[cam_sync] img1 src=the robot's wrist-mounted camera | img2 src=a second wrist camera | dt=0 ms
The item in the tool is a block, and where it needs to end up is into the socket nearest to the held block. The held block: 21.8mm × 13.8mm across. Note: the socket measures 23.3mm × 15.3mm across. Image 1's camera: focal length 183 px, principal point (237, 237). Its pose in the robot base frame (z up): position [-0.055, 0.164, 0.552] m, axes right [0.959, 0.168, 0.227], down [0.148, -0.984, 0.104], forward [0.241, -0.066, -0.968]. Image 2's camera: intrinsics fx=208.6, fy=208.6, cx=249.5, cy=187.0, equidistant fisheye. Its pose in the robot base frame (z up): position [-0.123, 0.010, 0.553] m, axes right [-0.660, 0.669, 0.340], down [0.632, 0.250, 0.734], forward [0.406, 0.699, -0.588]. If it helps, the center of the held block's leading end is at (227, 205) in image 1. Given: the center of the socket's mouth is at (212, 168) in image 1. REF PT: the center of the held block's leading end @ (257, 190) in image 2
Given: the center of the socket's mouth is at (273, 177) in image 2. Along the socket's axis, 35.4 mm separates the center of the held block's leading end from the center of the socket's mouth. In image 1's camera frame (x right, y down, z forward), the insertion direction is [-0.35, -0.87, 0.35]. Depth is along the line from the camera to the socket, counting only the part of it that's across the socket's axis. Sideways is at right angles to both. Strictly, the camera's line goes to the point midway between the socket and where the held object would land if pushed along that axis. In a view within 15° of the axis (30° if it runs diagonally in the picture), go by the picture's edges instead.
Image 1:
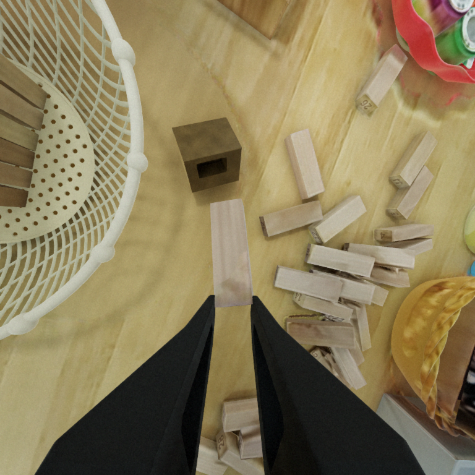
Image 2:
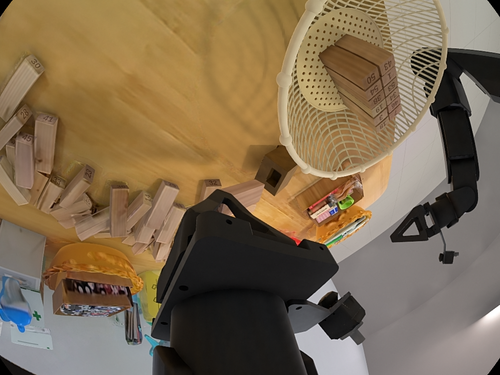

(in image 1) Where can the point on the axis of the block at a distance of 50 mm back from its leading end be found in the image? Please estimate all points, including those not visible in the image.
(233, 277)

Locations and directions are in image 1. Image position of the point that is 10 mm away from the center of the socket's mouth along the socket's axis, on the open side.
(216, 178)

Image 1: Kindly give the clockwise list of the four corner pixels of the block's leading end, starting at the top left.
(209, 202), (241, 197), (244, 207), (215, 211)

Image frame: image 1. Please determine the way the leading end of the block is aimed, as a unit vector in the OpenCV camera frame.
[-0.09, -0.94, 0.32]

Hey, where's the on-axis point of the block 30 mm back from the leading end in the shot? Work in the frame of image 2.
(241, 196)

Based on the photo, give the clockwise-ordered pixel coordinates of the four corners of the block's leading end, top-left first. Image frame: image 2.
(254, 179), (265, 184), (259, 201), (249, 196)

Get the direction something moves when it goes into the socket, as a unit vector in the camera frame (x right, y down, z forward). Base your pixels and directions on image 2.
[0.60, -0.42, 0.68]

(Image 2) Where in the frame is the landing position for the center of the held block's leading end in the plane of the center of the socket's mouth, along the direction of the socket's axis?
(273, 177)

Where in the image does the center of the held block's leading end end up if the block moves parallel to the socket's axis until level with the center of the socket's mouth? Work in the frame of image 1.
(212, 167)

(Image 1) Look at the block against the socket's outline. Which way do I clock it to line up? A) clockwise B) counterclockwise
A

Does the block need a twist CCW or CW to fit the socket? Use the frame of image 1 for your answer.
It needs a 13° twist CW.

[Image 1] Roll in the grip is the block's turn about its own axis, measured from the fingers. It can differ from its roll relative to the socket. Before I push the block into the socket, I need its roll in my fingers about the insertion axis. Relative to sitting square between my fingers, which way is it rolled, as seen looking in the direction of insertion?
Counterclockwise

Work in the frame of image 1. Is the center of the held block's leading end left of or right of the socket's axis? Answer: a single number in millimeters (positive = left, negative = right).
0.3

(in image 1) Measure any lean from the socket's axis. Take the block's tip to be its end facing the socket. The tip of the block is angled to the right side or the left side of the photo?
It is angled to the right side.

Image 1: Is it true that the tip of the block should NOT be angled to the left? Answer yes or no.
no

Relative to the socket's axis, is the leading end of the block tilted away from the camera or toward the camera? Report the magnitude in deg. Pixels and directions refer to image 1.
toward, 1°

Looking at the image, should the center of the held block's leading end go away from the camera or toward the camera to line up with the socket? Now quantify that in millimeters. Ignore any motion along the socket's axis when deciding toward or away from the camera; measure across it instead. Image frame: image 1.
away, 0.5 mm
